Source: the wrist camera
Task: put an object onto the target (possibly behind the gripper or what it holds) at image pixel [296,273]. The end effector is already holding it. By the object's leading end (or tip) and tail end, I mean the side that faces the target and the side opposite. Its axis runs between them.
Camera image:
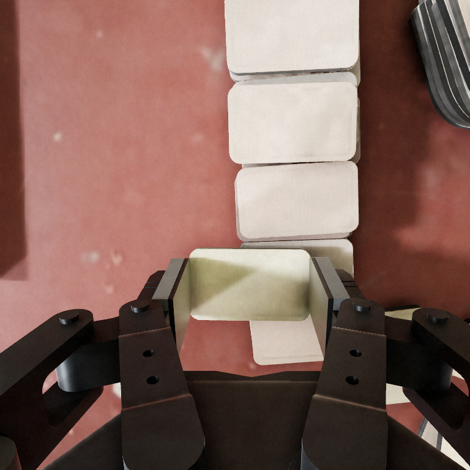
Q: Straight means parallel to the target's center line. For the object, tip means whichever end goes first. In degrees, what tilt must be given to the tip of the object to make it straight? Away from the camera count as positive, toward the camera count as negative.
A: -5°

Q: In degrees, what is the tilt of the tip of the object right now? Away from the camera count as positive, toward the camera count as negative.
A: +5°

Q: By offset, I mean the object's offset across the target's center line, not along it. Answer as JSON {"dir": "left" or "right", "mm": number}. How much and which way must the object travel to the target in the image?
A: {"dir": "right", "mm": 19.7}

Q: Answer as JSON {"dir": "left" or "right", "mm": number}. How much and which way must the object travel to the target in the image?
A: {"dir": "right", "mm": 19.7}

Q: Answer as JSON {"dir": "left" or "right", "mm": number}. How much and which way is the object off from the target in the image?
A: {"dir": "left", "mm": 19.7}

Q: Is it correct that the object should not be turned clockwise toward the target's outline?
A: Yes
